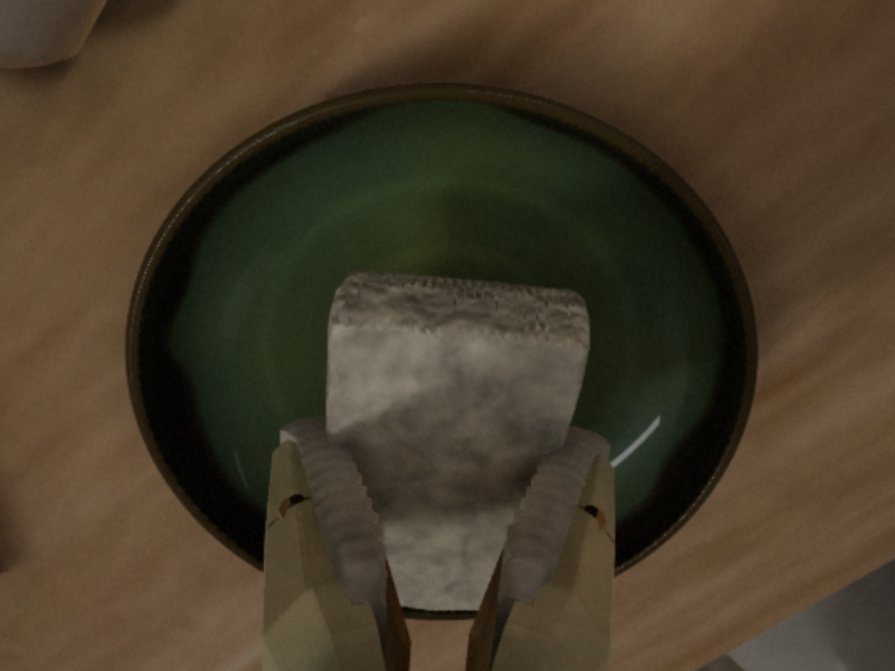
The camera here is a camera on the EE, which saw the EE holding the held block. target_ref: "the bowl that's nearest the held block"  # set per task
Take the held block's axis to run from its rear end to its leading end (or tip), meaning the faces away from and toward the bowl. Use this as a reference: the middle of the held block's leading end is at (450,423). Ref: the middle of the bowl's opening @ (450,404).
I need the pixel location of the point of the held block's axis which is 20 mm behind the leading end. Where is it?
(447,469)
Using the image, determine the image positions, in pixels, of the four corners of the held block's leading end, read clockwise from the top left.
(351,265), (578,287), (525,545), (347,533)
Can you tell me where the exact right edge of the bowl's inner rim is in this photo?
(740,413)
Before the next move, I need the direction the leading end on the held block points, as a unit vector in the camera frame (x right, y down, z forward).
[-0.02, -0.48, 0.87]
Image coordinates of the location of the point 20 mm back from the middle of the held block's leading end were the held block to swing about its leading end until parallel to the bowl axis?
(448,465)
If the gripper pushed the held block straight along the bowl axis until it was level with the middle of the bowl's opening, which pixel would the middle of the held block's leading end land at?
(450,413)
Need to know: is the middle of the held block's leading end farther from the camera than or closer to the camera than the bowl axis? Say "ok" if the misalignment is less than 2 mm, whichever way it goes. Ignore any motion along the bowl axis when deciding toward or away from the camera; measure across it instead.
farther
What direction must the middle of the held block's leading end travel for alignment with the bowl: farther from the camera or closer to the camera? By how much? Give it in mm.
3 mm closer
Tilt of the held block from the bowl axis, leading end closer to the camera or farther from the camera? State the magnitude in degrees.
3.8° closer
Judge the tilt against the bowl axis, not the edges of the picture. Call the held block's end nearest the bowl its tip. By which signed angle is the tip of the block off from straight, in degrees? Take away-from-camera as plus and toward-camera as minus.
-3.8°
